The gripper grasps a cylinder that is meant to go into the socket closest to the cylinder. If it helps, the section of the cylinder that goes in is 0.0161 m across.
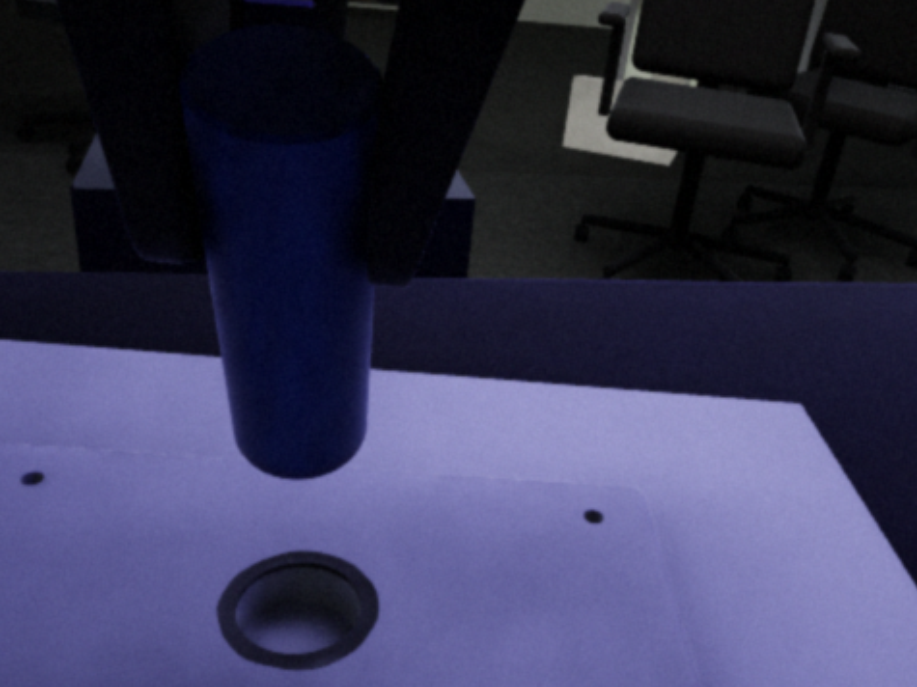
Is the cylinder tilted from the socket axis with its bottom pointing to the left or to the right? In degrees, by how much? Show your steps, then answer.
Bottom at [301, 425]
30 mm back along its center line: [291, 250]
If it were straight, that would be at [303, 192]
The difference has a component of 10.9 px to the left
At about 10.06 px/mm, that's 10.9 / 10.06 = 1.1 mm
Its upper end leans asin(1.1 / 30) = 2° that way, so its bottom points to the right
So: Right, 2 degrees
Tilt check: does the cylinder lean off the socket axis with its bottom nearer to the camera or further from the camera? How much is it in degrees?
Further, 22 degrees
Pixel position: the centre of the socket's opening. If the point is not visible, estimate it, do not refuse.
[299, 605]
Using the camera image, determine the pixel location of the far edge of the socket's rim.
[299, 562]
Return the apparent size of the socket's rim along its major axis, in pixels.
126 px
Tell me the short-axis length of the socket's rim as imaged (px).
91 px
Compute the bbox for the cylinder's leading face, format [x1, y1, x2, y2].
[233, 373, 367, 482]
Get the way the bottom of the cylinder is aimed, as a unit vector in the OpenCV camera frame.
[-0.13, 0.63, 0.77]
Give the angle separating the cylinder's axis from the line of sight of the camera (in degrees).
34 degrees
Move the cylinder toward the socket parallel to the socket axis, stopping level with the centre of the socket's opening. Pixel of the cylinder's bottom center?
[299, 602]
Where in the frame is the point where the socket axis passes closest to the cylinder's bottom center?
[300, 427]
